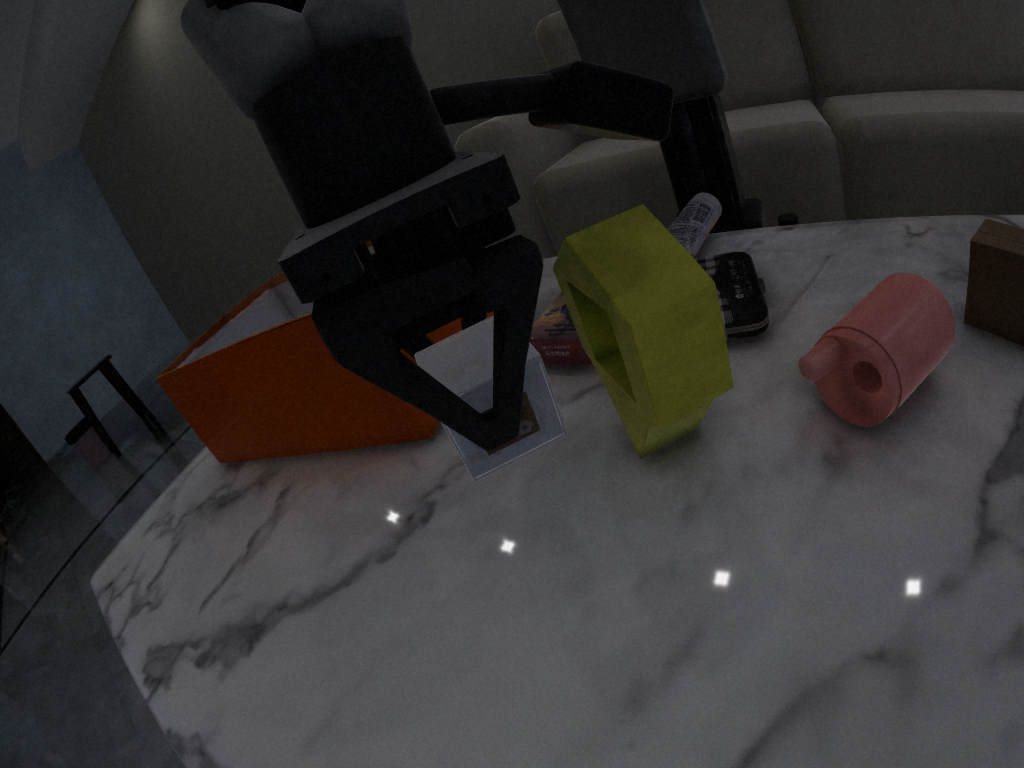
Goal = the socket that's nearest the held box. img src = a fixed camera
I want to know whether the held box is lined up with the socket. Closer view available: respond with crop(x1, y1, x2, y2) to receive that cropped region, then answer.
crop(410, 210, 710, 510)
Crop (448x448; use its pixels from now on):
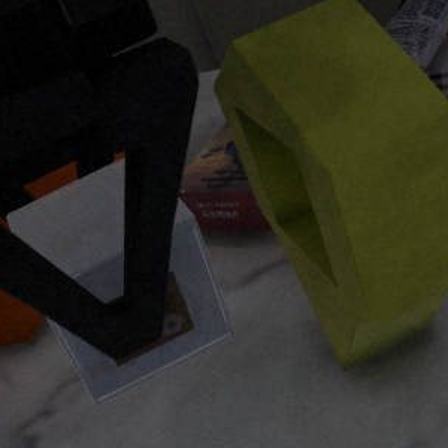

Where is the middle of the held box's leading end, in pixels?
(187, 240)

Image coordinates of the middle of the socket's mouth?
(284, 192)

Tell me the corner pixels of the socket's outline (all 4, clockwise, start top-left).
(233, 105), (294, 151), (338, 288), (277, 223)

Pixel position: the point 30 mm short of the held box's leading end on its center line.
(92, 287)

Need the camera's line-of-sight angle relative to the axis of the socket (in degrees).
77°

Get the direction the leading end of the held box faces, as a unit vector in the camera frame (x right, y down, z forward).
[0.89, -0.44, 0.09]

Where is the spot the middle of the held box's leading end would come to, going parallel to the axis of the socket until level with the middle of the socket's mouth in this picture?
(284, 192)

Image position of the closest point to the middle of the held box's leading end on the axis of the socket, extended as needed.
(187, 241)

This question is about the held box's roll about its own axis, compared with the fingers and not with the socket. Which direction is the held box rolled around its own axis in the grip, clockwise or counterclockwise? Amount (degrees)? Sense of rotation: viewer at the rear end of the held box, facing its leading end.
Clockwise, 4°

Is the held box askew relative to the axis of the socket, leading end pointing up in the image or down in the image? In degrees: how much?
0°

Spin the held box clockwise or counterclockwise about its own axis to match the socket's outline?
Counterclockwise

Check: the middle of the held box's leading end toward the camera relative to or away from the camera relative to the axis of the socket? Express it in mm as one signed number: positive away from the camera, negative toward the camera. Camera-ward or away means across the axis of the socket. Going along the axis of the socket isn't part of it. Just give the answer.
-0.2

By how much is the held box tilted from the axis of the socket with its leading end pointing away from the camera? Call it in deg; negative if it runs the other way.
+4

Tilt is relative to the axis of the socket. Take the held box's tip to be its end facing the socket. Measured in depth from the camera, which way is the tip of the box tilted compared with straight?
Away from the camera
